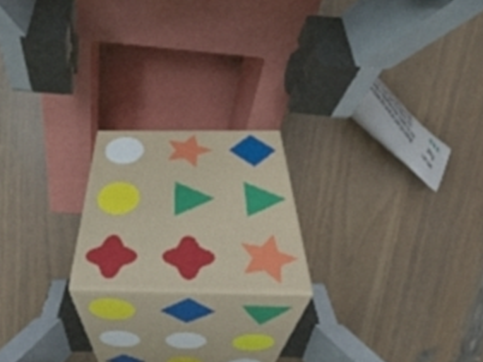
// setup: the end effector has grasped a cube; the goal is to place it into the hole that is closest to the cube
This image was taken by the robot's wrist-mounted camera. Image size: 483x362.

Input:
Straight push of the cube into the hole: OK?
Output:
Not yet. Swing the cube's back end 4.2 degrees right and 11.8 degrees towards the camera, pivoting on its leading end. Roll it 7.5 degrees clockwise, as seen from its back end. Shift the cube 4 mm left and 14 mm towards the camera. Then slide it straight in.

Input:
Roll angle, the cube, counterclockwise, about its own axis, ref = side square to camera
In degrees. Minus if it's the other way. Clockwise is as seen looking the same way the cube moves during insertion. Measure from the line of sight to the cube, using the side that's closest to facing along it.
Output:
-1.4

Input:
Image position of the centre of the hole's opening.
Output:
(168,129)

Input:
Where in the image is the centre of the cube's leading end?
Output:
(185,191)

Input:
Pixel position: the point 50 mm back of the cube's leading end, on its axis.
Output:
(185,319)

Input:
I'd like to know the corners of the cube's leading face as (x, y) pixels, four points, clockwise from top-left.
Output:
(96,129), (280,128), (252,237), (116,236)

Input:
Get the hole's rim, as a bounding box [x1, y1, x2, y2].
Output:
[90, 40, 265, 197]

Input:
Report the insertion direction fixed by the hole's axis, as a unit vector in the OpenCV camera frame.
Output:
[0.00, -0.66, 0.75]

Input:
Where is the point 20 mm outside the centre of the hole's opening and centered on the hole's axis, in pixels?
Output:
(170,157)

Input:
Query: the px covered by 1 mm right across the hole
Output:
2.7

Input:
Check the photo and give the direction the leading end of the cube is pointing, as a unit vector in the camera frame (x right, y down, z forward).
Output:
[0.05, -0.80, 0.59]

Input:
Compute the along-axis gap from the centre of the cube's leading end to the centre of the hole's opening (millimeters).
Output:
20 mm

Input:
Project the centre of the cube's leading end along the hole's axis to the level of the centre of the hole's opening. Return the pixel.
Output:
(182,161)

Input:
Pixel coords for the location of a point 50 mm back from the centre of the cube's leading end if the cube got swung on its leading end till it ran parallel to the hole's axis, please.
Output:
(197,299)

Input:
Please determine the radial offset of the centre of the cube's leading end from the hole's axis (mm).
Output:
15 mm
